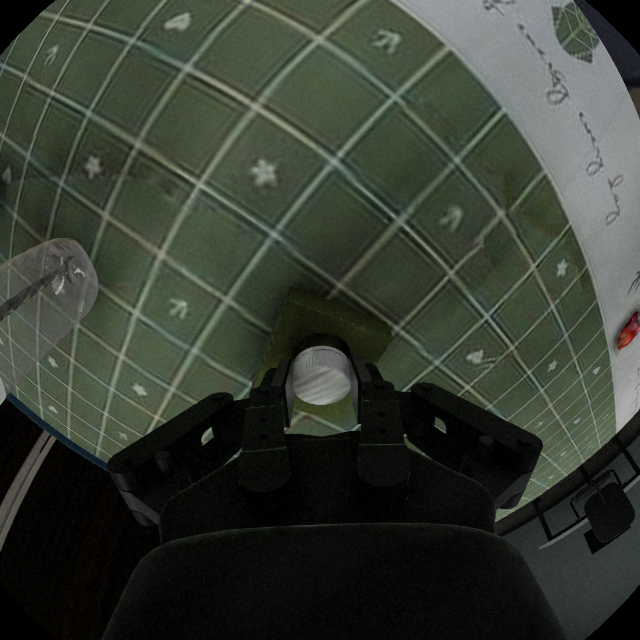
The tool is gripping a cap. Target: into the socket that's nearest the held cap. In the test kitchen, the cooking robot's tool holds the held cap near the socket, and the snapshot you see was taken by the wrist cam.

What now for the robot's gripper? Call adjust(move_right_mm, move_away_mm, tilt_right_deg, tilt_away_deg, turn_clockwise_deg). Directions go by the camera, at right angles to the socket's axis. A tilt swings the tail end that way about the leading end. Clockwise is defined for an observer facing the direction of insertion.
adjust(0.2, 0.2, 1, -5, 0)
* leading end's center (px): (321, 366)
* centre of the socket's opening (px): (321, 357)
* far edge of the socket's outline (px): (322, 379)
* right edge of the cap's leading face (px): (348, 365)
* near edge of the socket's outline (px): (319, 332)
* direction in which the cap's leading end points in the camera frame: [-0.03, -0.58, 0.81]
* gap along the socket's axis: 8.2 mm
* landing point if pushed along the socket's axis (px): (320, 357)
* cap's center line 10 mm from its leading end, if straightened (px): (321, 378)
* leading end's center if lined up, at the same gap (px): (321, 366)
